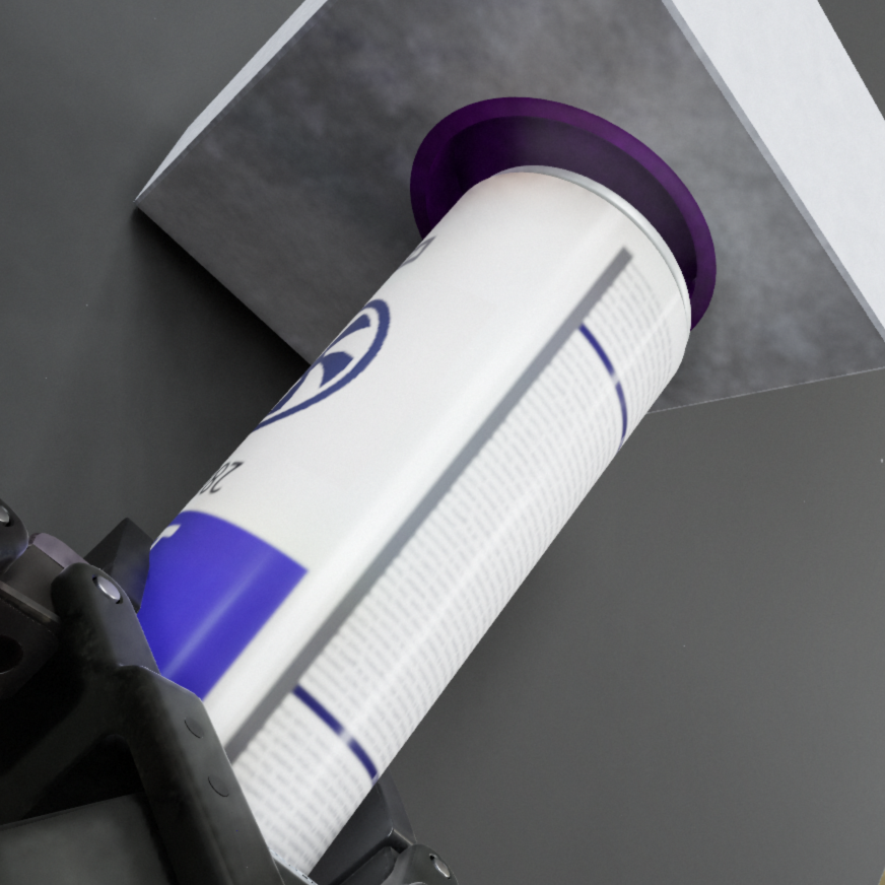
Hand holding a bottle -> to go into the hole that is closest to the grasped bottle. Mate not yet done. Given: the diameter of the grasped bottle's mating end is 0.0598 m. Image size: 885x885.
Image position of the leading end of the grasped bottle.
(570, 285)
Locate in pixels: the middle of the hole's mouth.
(554, 245)
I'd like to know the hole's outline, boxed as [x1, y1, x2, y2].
[426, 115, 696, 347]
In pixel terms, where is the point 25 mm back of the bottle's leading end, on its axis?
(508, 362)
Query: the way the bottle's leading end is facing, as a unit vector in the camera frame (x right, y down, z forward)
[0.59, -0.76, 0.28]
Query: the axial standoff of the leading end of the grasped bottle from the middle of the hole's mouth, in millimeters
5.0
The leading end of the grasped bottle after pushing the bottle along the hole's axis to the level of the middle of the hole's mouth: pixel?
(579, 268)
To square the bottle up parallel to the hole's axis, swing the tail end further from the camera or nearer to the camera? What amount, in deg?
2 degrees further
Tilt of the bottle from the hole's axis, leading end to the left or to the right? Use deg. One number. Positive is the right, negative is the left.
8
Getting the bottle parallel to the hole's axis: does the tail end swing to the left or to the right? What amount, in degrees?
8 degrees right
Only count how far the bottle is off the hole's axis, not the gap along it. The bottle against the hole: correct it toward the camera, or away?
toward the camera
